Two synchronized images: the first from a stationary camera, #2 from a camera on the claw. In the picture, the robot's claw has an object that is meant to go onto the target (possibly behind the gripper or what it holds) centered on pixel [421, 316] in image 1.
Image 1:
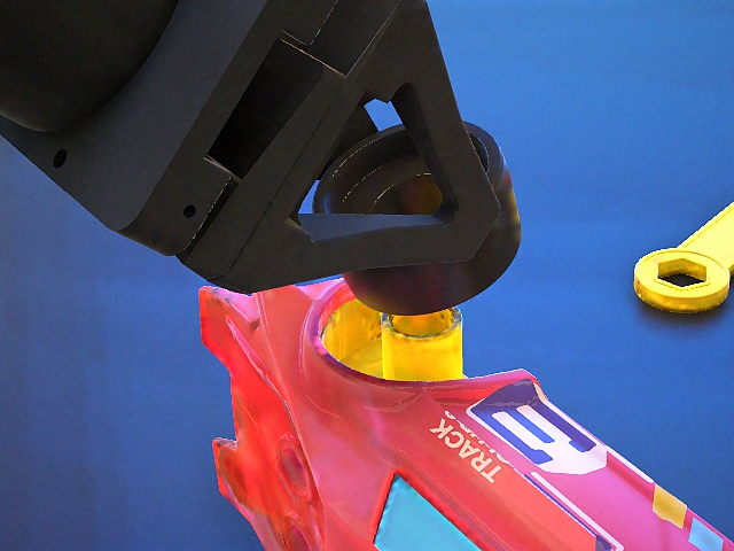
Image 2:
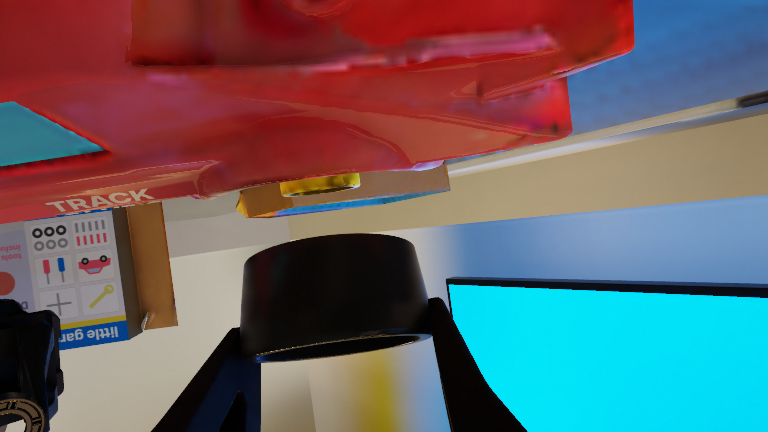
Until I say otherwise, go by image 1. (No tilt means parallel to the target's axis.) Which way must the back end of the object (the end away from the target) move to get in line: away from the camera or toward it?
Away from the camera

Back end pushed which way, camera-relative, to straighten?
Away from the camera.

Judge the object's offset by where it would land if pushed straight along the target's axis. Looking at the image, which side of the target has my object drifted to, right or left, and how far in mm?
Right, 3.1 mm

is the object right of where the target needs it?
yes

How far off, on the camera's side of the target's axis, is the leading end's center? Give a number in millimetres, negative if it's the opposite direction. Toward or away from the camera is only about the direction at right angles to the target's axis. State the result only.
-1.5

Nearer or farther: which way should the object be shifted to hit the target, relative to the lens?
Nearer

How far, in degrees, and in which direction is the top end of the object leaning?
16° to the left

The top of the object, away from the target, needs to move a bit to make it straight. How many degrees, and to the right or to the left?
16° to the right
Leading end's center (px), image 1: (433, 251)
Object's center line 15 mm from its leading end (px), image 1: (415, 205)
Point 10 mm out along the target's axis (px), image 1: (420, 282)
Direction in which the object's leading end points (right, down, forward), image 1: [0.31, 0.72, 0.62]
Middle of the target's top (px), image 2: (321, 191)
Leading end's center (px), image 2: (331, 259)
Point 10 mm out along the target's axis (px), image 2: (326, 230)
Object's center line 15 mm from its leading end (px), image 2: (337, 317)
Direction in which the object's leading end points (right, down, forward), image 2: [-0.13, -0.94, 0.32]
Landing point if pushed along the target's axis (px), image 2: (322, 192)
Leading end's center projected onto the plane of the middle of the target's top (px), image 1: (434, 312)
